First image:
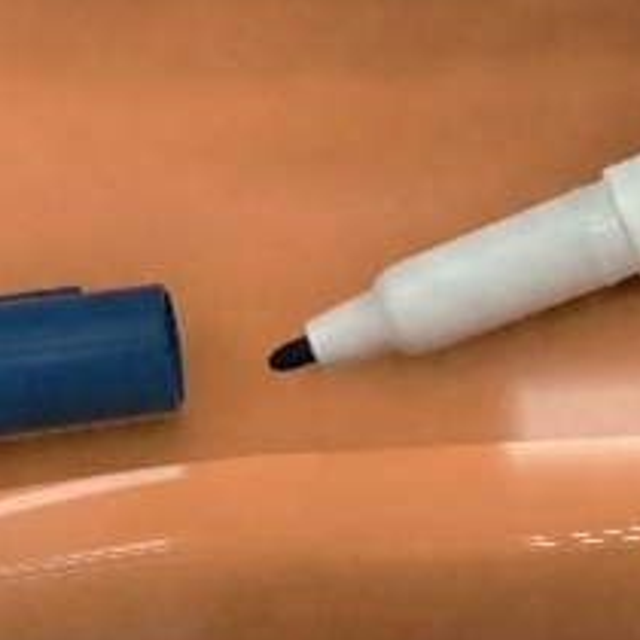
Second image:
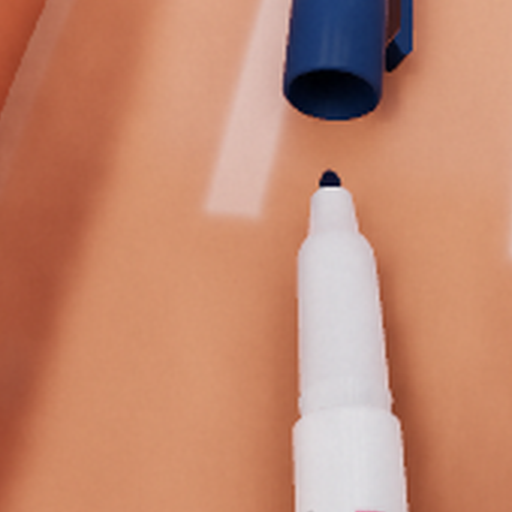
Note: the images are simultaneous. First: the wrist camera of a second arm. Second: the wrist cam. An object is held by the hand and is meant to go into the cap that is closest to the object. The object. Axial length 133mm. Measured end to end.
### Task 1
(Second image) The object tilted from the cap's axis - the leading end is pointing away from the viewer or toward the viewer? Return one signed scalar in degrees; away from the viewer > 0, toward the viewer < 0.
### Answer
+14
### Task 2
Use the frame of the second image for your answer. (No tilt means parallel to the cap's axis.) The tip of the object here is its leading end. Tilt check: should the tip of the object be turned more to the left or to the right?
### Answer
right
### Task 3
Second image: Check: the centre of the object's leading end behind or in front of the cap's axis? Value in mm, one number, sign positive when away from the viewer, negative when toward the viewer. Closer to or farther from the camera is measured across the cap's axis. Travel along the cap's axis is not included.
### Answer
+4.7
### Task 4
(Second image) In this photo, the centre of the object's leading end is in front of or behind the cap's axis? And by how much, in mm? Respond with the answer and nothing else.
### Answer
4.7 mm behind
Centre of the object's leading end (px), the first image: (268, 365)
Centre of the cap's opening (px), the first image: (174, 348)
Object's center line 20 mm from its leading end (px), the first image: (485, 279)
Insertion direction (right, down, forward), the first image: [-0.99, 0.13, -0.05]
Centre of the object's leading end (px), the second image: (329, 171)
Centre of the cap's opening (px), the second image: (331, 95)
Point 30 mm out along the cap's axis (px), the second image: (308, 346)
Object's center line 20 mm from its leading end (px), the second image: (339, 315)
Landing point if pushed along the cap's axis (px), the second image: (333, 119)
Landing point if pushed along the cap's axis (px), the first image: (183, 376)
